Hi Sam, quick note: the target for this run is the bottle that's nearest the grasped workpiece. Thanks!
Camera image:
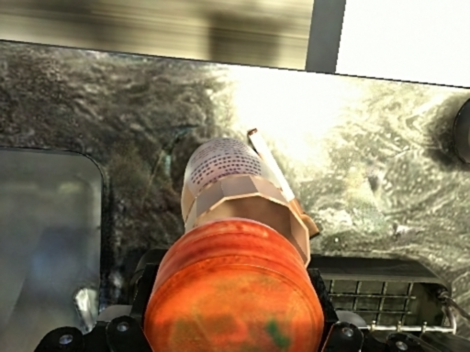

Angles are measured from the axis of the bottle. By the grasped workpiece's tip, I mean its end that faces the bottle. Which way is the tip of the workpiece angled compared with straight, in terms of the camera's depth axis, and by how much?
Toward the camera, 7°

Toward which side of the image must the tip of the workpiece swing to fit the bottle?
Left

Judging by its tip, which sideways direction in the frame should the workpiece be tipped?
Left

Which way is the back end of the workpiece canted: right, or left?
It's canted left.

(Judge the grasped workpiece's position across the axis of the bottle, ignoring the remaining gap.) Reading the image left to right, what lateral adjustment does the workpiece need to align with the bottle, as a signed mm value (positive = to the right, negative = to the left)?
+11 mm

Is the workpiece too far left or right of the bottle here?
left

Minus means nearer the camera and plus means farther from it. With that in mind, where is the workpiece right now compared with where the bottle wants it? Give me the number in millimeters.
+6 mm

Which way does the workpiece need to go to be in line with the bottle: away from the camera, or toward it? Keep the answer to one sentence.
It needs to go toward the camera.
